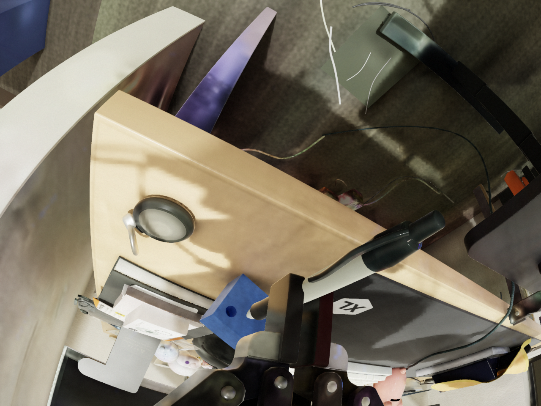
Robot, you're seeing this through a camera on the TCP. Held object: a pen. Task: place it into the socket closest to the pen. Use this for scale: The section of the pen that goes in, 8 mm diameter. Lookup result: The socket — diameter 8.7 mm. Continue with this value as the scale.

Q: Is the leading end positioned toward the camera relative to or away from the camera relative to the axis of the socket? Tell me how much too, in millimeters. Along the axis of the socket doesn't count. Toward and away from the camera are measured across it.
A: away, 0.8 mm

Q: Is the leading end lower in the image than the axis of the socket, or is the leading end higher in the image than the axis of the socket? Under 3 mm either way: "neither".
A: lower

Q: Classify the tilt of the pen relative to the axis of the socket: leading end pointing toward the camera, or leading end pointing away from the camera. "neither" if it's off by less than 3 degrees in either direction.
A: away

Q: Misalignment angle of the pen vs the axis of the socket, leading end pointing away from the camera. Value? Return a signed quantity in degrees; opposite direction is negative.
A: +10

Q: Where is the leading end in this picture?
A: [248, 315]

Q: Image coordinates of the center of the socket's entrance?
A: [231, 311]

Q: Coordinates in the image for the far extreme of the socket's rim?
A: [235, 309]

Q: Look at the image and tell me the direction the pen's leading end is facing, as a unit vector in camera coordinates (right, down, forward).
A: [-0.41, 0.49, 0.77]

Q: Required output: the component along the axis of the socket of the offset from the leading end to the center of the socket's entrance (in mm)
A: 18.4 mm

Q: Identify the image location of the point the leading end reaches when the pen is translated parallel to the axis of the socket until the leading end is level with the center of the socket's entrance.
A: [236, 320]

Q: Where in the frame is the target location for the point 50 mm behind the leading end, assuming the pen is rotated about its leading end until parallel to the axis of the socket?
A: [295, 295]
